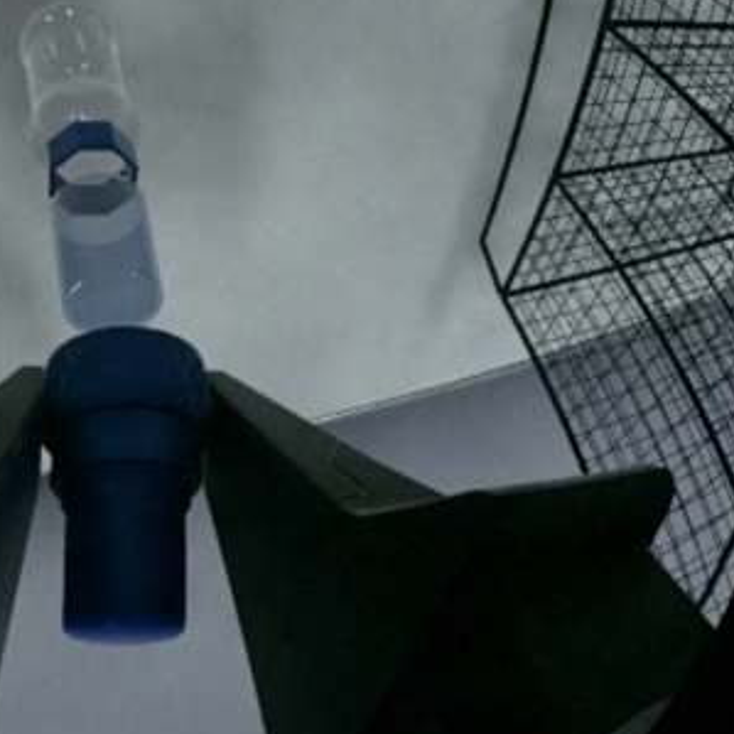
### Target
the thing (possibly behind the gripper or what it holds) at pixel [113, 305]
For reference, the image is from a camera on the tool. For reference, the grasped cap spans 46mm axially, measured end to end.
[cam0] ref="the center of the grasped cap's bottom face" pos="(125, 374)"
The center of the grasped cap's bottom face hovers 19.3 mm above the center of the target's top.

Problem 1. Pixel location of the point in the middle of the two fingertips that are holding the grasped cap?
(109, 395)
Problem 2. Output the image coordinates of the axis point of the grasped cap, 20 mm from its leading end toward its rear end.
(125, 479)
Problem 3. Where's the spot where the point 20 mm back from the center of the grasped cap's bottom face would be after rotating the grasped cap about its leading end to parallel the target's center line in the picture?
(139, 478)
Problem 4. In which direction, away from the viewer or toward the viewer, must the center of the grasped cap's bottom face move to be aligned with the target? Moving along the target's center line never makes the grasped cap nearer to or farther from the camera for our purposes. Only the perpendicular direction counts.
away
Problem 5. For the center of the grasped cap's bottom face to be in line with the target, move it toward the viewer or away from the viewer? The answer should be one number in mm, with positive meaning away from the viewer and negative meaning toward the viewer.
+4.4
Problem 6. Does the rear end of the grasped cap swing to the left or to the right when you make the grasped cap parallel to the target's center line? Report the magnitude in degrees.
right, 6.4°
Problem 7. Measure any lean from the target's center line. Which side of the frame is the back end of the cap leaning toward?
Left
